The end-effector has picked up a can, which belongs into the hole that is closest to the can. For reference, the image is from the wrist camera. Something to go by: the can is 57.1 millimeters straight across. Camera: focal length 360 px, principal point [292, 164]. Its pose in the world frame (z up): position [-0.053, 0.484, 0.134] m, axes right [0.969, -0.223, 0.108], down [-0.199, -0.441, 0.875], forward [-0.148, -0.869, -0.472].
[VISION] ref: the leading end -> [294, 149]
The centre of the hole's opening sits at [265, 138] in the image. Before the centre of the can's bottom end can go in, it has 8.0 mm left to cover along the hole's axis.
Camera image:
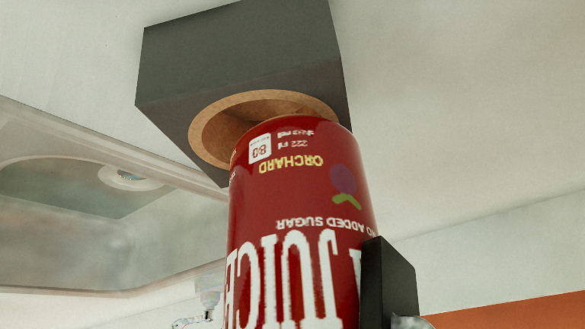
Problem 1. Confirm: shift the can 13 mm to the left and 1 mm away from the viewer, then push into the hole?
Not yet. Swing the can's back end 2 degrees to the right and 8 degrees away from the viewer, pivoting on its leading end. Then make that move, and push it straight in.
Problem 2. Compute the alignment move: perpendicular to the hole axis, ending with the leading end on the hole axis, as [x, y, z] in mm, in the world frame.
[-12.7, 1.9, 0.0]
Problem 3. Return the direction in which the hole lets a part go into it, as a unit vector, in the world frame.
[0.00, 0.00, -1.00]
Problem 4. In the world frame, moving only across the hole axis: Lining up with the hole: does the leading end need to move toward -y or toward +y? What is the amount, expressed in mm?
+y, 2 mm
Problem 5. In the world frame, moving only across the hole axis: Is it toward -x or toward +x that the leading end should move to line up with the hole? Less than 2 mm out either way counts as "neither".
-x
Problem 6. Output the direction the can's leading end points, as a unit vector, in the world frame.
[0.01, -0.14, -0.99]
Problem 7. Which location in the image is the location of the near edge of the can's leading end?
[293, 111]
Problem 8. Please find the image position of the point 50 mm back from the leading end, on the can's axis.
[303, 255]
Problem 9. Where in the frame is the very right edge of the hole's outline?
[327, 132]
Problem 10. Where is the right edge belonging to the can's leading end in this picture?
[349, 145]
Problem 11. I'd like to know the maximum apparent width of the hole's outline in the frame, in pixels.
125 px
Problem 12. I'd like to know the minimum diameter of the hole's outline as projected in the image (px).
69 px
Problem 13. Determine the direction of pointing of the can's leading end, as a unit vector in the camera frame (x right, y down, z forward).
[-0.06, -0.81, 0.59]
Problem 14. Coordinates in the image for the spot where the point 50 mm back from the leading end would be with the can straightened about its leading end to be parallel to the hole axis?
[309, 260]
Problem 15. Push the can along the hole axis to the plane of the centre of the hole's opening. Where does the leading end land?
[292, 135]
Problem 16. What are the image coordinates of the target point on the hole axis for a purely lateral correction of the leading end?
[266, 153]
